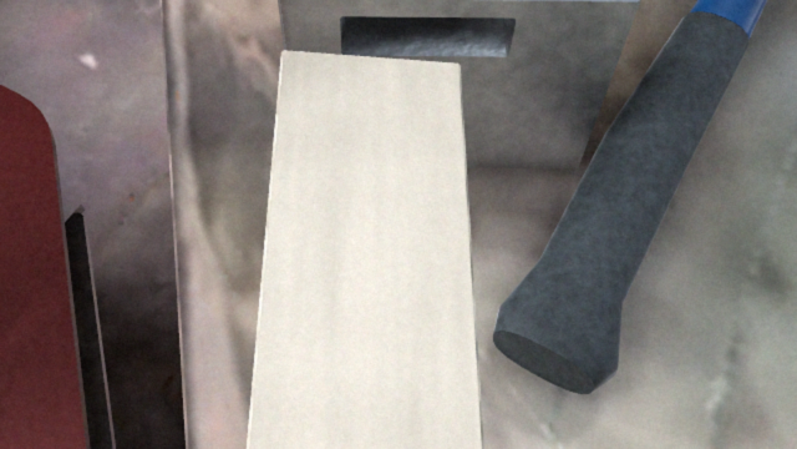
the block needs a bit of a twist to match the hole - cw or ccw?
ccw

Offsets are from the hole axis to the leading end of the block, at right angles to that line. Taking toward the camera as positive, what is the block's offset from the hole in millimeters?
10 mm

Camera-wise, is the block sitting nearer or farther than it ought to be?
nearer

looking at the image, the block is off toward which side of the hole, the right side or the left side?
the left side
